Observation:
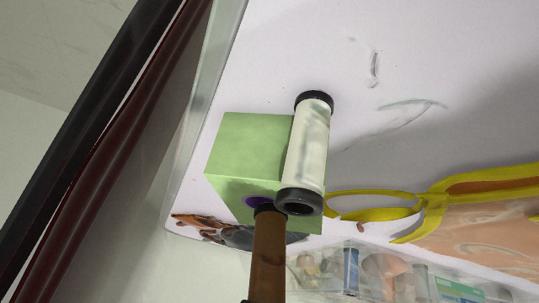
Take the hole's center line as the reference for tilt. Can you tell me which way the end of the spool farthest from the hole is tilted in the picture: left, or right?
Right

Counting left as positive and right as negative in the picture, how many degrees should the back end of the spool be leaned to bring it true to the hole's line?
6.1°

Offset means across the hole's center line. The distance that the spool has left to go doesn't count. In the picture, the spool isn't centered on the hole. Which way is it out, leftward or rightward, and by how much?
Rightward, 4.5 mm

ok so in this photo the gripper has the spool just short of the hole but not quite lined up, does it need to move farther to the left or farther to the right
farther to the left

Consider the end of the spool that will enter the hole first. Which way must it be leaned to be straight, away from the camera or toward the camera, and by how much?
Toward the camera, 12.0°

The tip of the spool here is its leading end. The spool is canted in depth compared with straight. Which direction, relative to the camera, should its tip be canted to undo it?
Toward the camera
